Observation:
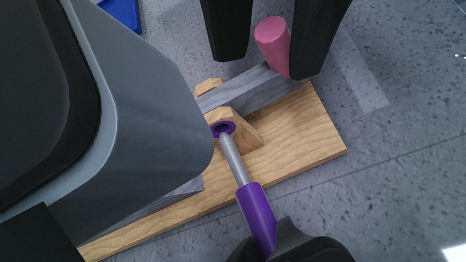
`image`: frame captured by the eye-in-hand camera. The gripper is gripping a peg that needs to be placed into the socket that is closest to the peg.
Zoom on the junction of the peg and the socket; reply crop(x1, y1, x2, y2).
crop(170, 90, 270, 190)
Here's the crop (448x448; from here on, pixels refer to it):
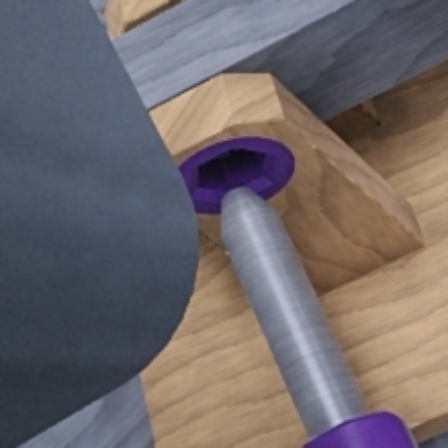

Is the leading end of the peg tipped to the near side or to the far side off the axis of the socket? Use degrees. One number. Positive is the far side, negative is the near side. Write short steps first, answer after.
If it were straight, the peg would be seen about 57° from end-on
It's seen about 63° from end-on
Its tail end leans 63 - 57 = 6° to the far side, so its leading end points to the near side
Answer: -6

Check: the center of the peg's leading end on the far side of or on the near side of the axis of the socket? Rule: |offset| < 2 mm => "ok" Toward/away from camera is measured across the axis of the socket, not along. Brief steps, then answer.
Leading end at (236, 194), socket at (233, 175)
Gap along the axis ≈ 3.0 mm
Pushed straight in, it lands at (230, 176)
Its miss has a component of 0.4 px to the far side
Scale that way ≈ 4.21 px/mm
Offset = 0.4 / 4.21 = 0.1 mm
Answer: ok

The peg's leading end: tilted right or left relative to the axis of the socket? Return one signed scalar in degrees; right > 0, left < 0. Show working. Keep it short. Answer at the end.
Leading end at (236, 194)
30 mm back along its center line: (325, 394)
If it were straight, that would be at (294, 396)
The difference has a component of 30.4 px right
At about 8.32 px/mm, that's 30.4 / 8.32 = 3.7 mm
Its tail end leans asin(3.7 / 30) = 7° that way, so its leading end points left
Answer: -7
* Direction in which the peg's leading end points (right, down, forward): [-0.38, -0.81, 0.46]
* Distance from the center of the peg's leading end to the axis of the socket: 0.3 mm
